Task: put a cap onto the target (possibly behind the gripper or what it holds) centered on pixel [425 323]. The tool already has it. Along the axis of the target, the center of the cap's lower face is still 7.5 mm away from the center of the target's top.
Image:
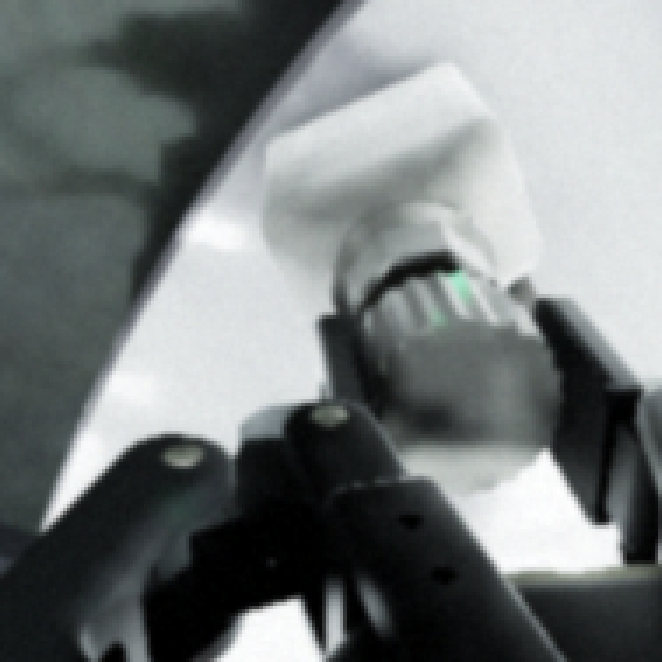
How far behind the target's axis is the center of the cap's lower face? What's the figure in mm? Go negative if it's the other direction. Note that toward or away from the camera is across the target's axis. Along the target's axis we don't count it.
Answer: 4
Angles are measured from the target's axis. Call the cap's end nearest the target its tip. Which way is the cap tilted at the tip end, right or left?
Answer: Left
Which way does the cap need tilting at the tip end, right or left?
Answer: Right
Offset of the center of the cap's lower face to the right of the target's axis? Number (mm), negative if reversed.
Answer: 1
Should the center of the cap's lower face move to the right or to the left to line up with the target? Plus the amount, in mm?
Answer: left, 1 mm
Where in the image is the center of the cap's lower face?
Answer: (440, 362)
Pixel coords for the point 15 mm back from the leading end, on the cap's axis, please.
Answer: (458, 402)
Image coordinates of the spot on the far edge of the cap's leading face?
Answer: (462, 441)
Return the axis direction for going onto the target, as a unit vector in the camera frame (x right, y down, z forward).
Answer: [0.02, -0.49, 0.87]
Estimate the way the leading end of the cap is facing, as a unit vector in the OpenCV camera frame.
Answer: [-0.04, -0.48, 0.88]
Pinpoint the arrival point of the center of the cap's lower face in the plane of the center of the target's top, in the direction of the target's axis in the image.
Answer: (434, 344)
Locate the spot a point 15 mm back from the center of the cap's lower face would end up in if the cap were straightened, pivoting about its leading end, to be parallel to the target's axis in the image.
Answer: (452, 403)
